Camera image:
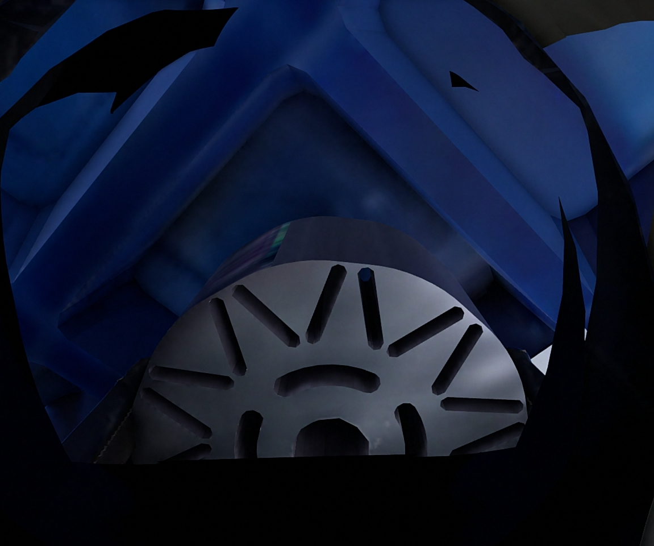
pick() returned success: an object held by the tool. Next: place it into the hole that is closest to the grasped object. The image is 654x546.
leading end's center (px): (333, 358)
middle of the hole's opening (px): (309, 329)
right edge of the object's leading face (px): (476, 364)
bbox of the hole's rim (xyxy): [46, 50, 565, 507]
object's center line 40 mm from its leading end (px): (331, 450)
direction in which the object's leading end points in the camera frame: [-0.01, -0.28, 0.96]

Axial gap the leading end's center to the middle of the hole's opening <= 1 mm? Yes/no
no
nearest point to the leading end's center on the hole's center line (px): (307, 360)
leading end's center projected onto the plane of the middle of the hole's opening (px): (333, 328)

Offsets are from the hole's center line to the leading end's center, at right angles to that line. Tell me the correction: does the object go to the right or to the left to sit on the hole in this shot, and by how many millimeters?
To the left, 6.7 millimeters

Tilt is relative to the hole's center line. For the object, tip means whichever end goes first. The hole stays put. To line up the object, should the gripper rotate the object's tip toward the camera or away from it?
Rotate the tip 11° toward the camera.

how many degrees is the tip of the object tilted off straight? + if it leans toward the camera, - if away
-11°

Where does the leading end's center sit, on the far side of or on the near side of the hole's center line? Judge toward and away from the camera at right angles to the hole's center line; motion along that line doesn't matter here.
near side

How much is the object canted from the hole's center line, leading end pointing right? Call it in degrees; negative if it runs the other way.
1

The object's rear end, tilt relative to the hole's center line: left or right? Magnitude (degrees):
left, 1°
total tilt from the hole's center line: 11°
